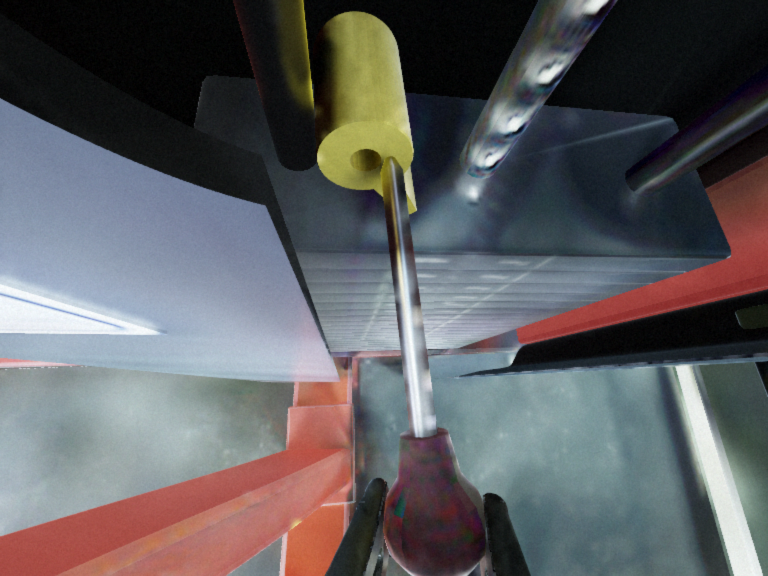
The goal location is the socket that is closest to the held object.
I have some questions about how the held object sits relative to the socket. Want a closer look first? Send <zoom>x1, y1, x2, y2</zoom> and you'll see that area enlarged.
<zoom>310, 130, 460, 280</zoom>
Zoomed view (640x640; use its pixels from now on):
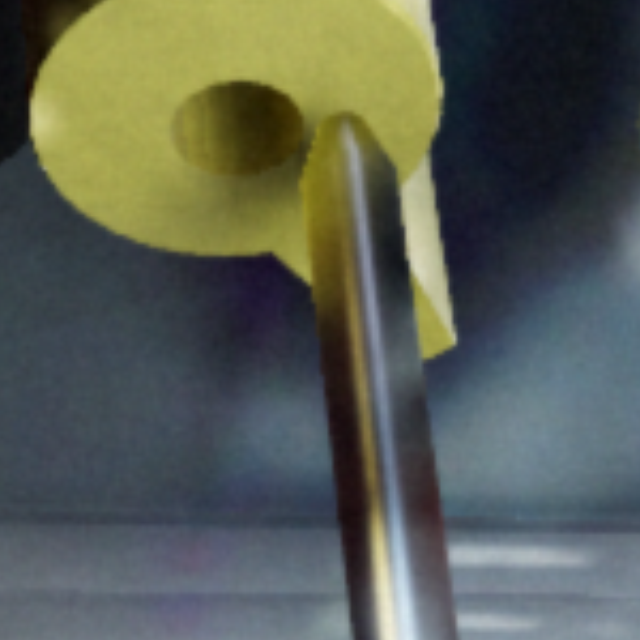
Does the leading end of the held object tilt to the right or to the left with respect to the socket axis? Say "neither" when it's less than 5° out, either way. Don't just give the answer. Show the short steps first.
Leading end at (342, 127)
30 mm back along its center line: (384, 470)
If it were straight, that would be at (382, 456)
The difference has a component of 2.3 px to the right
At about 13.18 px/mm, that's 2.3 / 13.18 = 0.2 mm
Its rear end leans asin(0.2 / 30) = 0° that way
=> neither
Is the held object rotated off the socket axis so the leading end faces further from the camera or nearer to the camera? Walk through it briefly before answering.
If it were straight, the held object would be seen about 50° from end-on
It's seen about 55° from end-on
Its rear end leans 55 - 50 = 5° further from the camera, so its leading end points nearer to the camera
=> nearer
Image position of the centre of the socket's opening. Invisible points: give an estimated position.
(237, 130)
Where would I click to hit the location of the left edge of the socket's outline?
(169, 138)
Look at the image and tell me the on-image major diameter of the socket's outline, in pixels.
135 px
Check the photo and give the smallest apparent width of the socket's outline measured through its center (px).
95 px
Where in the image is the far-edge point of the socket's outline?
(244, 176)
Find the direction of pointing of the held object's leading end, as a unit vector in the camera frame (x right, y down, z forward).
[-0.10, -0.97, 0.21]
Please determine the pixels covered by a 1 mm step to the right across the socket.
12.1
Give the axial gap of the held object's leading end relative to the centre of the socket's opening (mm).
1.2 mm
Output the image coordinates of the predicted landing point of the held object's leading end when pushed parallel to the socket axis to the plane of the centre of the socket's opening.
(340, 115)
